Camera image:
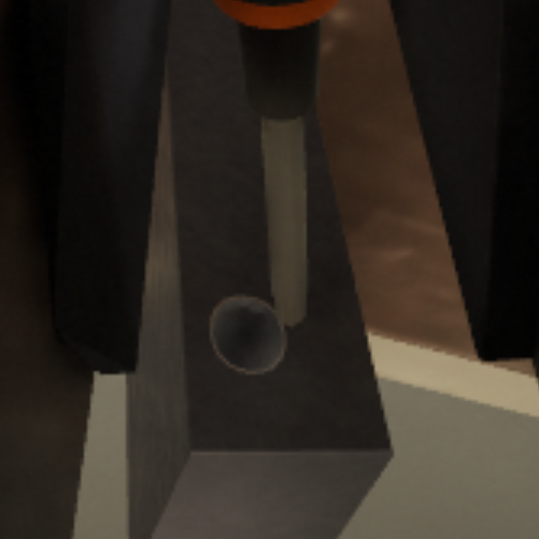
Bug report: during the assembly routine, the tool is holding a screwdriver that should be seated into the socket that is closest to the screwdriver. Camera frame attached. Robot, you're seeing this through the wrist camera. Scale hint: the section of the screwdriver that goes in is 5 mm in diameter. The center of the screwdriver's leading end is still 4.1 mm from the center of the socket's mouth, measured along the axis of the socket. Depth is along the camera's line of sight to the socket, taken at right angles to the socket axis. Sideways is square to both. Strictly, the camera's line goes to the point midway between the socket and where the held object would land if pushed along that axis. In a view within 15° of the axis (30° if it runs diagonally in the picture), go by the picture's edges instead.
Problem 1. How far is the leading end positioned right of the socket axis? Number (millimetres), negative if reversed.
+5

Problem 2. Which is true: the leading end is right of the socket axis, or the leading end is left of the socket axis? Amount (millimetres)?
Right, 5 mm

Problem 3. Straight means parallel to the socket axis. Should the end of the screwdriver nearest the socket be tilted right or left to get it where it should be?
left

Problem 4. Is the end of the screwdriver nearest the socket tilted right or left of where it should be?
right

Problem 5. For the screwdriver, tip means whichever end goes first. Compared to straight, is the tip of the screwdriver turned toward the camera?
No

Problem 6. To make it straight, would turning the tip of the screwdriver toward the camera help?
Yes
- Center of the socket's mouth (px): [248, 333]
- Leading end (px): [290, 322]
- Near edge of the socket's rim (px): [232, 364]
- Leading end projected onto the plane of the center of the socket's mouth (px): [282, 339]
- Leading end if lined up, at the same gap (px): [255, 316]
